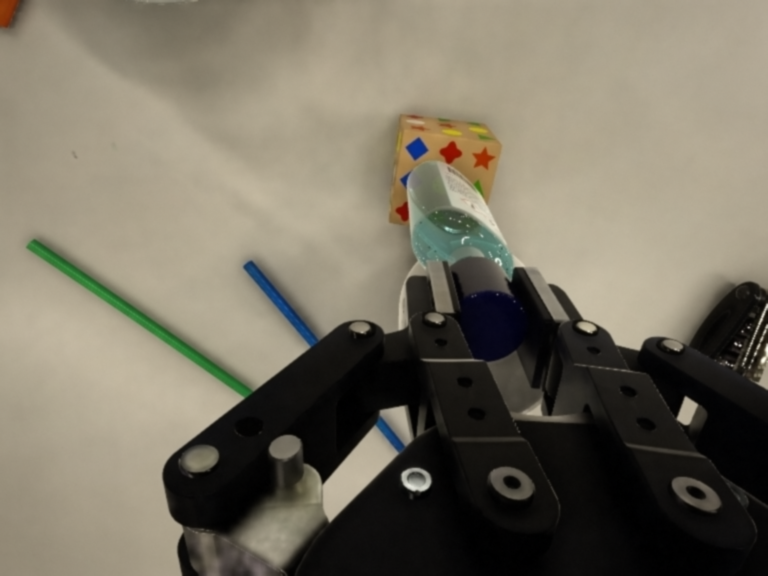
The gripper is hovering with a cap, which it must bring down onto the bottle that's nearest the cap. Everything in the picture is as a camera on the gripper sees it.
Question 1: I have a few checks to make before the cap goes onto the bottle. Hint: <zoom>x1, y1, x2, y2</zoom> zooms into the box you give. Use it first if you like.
<zoom>390, 140, 560, 310</zoom>
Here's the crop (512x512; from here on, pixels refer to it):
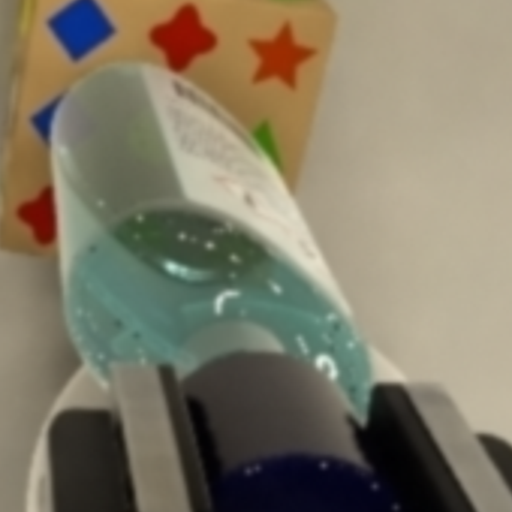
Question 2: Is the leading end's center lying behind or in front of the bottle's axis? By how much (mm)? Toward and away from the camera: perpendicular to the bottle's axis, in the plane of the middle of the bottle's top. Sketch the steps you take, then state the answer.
Leading end at (250, 447), bottle at (230, 373)
Gap along the axis ≈ 32.3 mm
Pushed straight on, it lands at (215, 335)
Its miss has a component of 41.5 px toward the viewer
Scale that way ≈ 6.87 px/mm
Offset = 41.5 / 6.87 = 6.0 mm
=> 6.0 mm in front
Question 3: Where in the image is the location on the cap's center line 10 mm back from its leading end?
(265, 489)
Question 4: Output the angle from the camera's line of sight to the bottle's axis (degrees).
26
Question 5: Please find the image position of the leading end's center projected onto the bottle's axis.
(268, 490)
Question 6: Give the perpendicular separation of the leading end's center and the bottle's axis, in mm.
6.1
